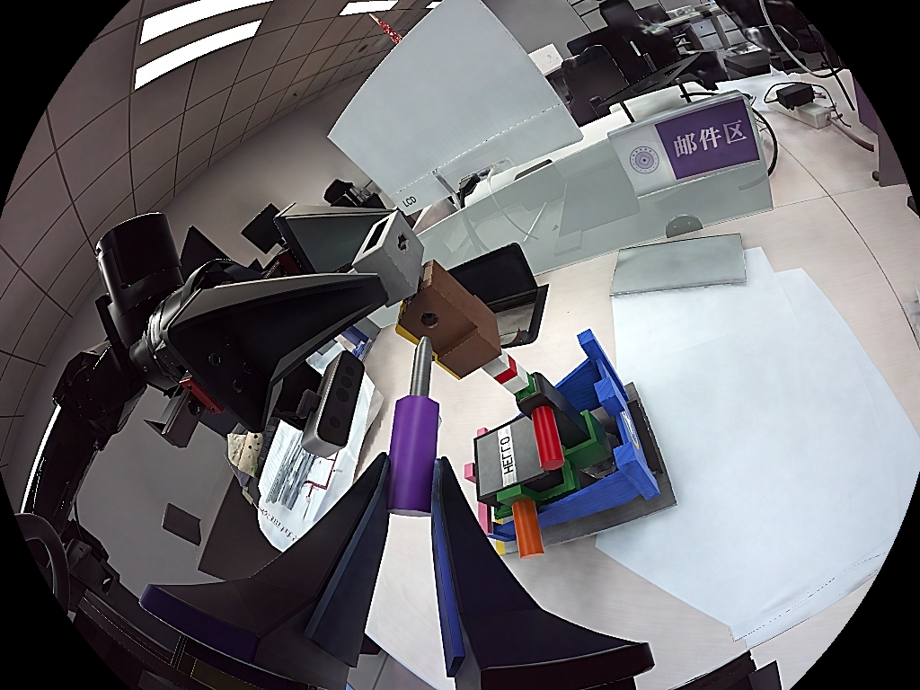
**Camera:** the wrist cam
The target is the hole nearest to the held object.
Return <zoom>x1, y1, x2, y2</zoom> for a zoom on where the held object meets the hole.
<zoom>350, 280, 480, 410</zoom>
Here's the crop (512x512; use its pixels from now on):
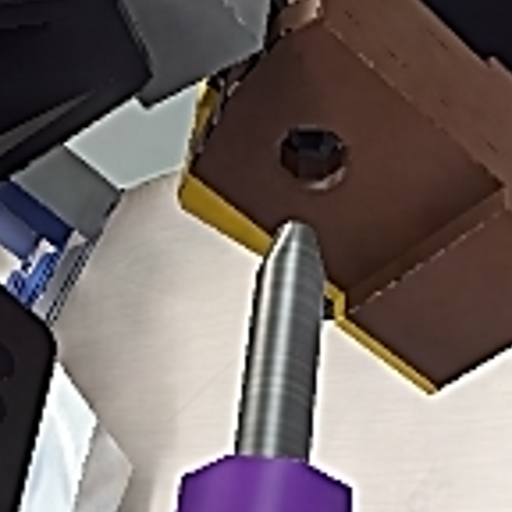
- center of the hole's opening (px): [310, 158]
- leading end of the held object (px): [296, 231]
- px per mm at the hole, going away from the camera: 6.9
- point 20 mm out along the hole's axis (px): [300, 277]
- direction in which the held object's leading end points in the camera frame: [0.02, -0.79, 0.61]
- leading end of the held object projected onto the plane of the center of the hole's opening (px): [306, 126]
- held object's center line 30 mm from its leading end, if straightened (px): [276, 462]
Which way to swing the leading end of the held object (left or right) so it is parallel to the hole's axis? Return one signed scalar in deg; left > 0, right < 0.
+1
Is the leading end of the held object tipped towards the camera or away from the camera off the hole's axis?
towards
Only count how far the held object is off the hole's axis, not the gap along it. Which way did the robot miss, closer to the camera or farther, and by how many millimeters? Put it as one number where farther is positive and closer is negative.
-5 mm
